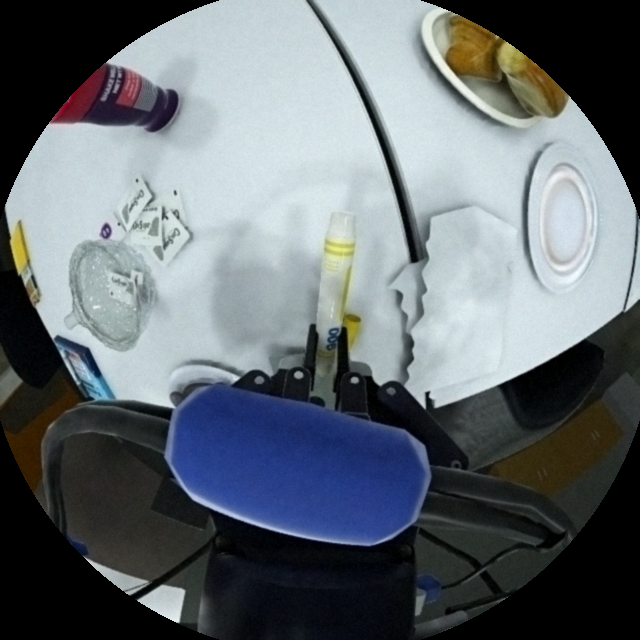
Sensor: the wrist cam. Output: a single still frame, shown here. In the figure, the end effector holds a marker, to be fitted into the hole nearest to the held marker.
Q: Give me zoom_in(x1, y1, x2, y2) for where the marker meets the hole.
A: zoom_in(260, 290, 410, 440)
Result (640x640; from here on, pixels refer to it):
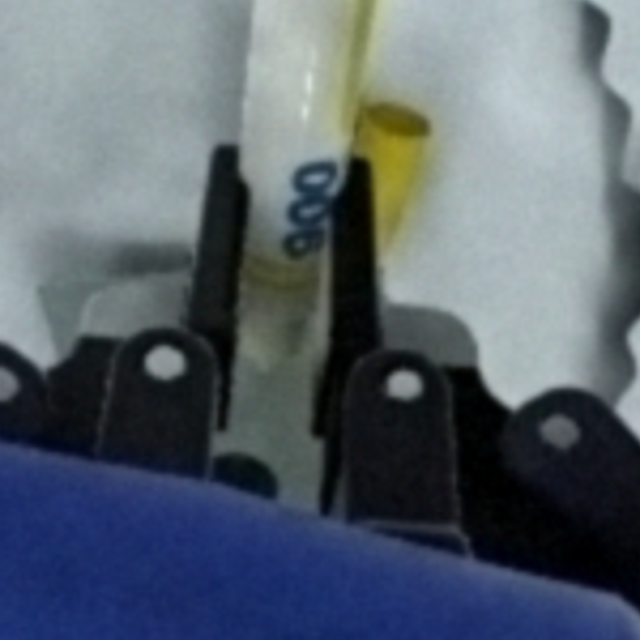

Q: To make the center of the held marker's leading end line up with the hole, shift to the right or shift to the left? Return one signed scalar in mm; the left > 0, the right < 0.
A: -0.6

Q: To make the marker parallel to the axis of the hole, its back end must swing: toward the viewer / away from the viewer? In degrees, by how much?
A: 6° away

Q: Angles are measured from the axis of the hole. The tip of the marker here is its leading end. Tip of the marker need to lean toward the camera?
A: Yes

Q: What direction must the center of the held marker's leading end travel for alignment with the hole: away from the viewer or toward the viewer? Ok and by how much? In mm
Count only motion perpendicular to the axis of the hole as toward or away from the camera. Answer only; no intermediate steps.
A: 0.5 mm toward

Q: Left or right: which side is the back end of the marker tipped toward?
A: Left

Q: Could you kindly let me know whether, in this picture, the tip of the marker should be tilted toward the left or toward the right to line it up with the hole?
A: The tip should be tilted toward the left.
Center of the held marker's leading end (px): (264, 366)
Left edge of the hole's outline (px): (198, 473)
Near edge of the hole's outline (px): (230, 515)
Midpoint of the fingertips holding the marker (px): (285, 197)
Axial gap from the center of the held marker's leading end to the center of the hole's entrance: 31.6 mm
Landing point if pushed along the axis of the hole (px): (235, 481)
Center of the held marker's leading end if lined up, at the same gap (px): (268, 369)
